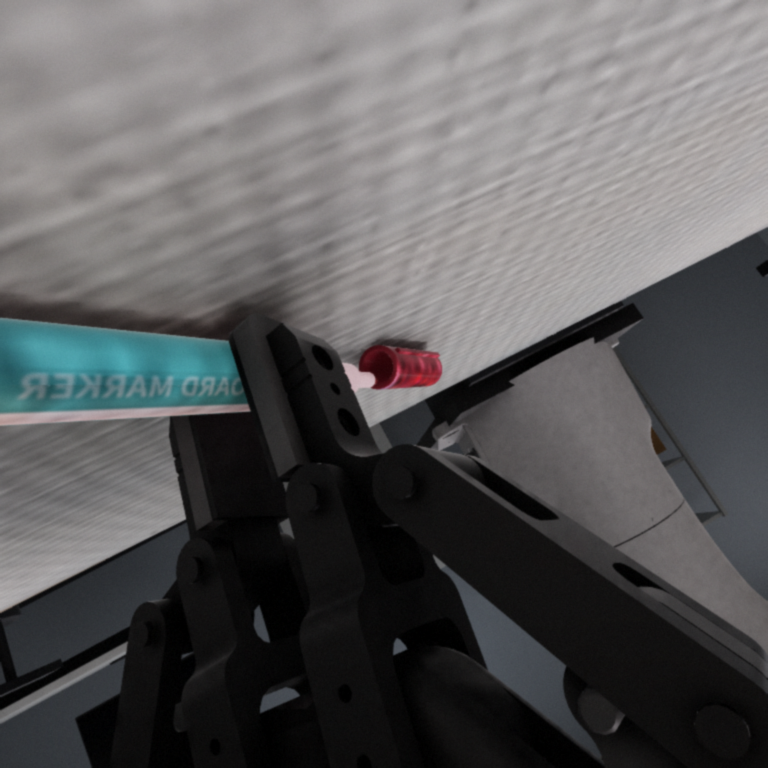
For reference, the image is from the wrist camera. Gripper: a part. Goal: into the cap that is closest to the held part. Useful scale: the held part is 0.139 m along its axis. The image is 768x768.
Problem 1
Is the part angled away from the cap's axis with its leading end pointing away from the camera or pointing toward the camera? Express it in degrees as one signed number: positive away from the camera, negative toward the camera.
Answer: -0.2
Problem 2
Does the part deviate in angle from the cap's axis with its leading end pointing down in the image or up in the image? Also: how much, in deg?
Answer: 0.7° down
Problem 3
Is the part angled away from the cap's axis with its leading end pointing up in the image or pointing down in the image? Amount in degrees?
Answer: 0.7° down
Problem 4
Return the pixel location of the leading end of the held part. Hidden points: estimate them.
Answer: (375, 380)
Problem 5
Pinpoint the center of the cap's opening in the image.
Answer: (377, 367)
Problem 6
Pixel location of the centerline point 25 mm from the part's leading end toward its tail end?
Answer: (336, 379)
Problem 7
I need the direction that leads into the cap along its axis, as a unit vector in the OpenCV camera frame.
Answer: [0.45, -0.01, 0.89]
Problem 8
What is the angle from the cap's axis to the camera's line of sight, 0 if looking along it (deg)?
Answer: 27.2
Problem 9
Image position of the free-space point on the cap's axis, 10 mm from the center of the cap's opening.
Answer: (363, 366)
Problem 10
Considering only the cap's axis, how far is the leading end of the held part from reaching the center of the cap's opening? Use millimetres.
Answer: 2.1 mm
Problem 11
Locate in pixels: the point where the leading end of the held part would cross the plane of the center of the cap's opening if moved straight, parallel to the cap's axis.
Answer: (378, 380)
